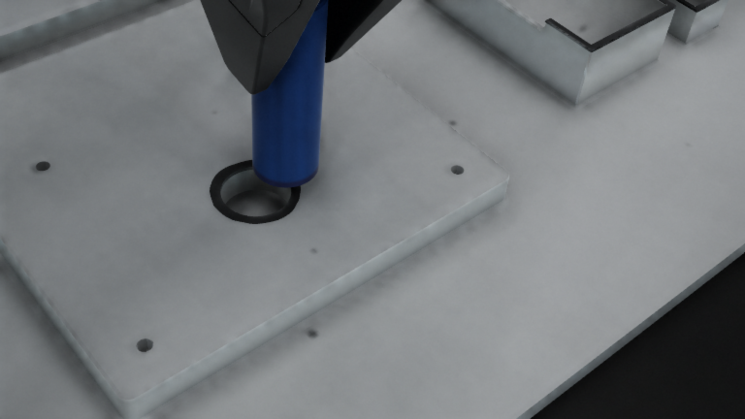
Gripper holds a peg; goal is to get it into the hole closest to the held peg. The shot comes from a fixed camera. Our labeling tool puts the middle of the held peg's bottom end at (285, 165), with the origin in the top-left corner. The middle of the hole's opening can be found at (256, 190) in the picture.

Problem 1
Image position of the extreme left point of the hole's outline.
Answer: (220, 191)

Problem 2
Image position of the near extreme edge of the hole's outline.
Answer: (255, 216)

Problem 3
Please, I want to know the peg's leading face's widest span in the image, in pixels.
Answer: 66

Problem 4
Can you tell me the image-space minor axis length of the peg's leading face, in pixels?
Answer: 46

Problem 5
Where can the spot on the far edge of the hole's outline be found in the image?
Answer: (256, 166)

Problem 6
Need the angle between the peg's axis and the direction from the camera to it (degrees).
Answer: 46

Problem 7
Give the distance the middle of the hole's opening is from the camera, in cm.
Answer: 23.5 cm

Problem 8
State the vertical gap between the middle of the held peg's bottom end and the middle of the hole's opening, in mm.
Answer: 5

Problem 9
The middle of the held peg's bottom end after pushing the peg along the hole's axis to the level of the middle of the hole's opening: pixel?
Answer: (285, 181)

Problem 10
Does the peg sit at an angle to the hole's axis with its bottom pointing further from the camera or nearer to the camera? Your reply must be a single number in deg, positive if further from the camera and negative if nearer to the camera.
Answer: 1

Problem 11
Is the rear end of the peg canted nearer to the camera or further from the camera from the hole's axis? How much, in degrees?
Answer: 1° nearer

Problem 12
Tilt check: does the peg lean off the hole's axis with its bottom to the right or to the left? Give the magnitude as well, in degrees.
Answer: 0°

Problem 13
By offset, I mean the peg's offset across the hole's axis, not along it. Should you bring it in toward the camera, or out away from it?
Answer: In toward the camera

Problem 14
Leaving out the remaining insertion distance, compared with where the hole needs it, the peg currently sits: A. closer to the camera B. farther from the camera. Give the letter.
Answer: B

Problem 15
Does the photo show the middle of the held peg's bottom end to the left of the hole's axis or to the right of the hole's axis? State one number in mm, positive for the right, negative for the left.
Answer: 7

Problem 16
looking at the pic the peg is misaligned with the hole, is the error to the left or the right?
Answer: to the right
